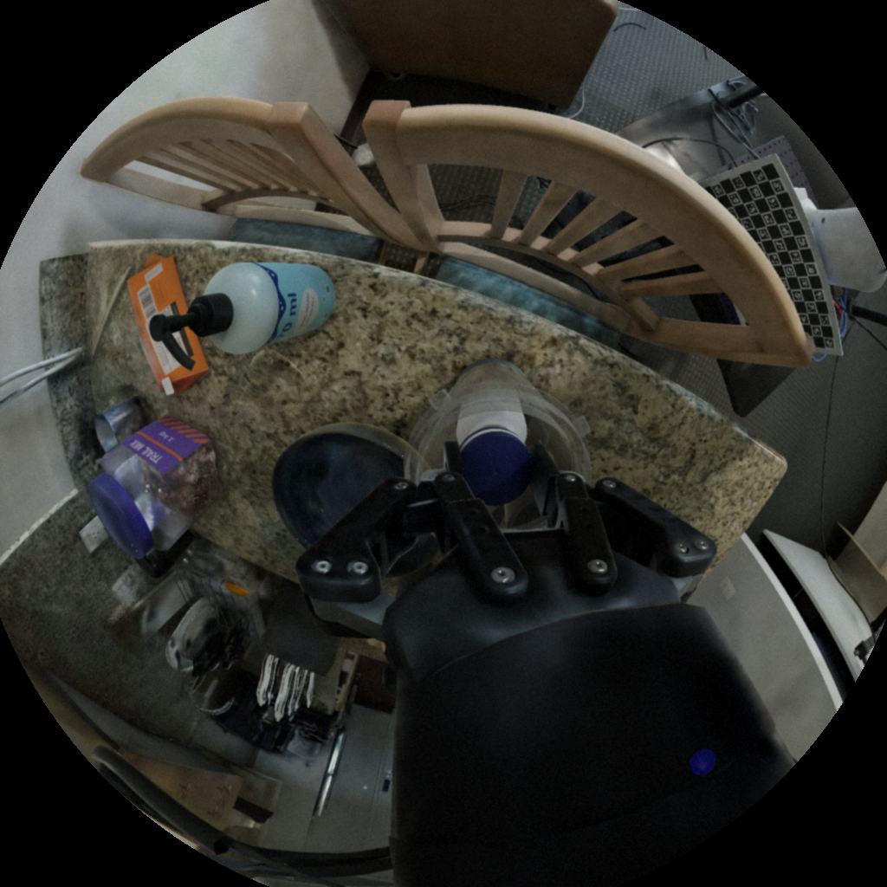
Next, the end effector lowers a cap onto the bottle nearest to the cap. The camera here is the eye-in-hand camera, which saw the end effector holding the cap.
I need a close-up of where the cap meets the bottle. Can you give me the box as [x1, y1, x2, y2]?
[420, 350, 570, 500]
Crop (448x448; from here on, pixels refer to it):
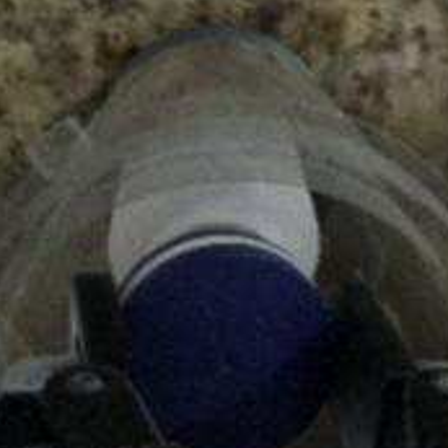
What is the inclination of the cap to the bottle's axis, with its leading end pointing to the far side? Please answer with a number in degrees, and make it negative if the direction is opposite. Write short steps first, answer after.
Leading end at (215, 336)
10 mm back along its center line: (224, 357)
If it were straight, that would be at (216, 366)
The difference has a component of 8.0 px to the near side
At about 4.99 px/mm, that's 8.0 / 4.99 = 1.6 mm
Its rear end leans asin(1.6 / 10) = 9° that way, so its leading end points to the far side
So: 9
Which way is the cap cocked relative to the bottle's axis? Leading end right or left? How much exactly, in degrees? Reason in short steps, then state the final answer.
Leading end at (215, 336)
10 mm back along its center line: (224, 357)
If it were straight, that would be at (216, 366)
The difference has a component of 8.2 px right
At about 5.83 px/mm, that's 8.2 / 5.83 = 1.4 mm
Its rear end leans asin(1.4 / 10) = 8° that way, so its leading end points left
So: Left, 8°
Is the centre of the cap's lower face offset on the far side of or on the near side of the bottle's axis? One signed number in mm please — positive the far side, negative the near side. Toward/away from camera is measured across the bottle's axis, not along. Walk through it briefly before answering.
Leading end at (215, 336), bottle at (216, 288)
Gap along the axis ≈ 36.1 mm
Pushed straight on, it lands at (212, 251)
Its miss has a component of 36.8 px to the near side
Scale that way ≈ 4.18 px/mm
Offset = 36.8 / 4.18 = 8.8 mm
So: -8.8
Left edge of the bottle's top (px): (143, 291)
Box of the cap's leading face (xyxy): [104, 229, 323, 436]
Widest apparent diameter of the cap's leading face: 222 px
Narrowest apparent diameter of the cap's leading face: 205 px
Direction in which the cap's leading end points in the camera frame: [-0.01, -0.29, 0.96]
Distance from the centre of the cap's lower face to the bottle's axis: 8.8 mm
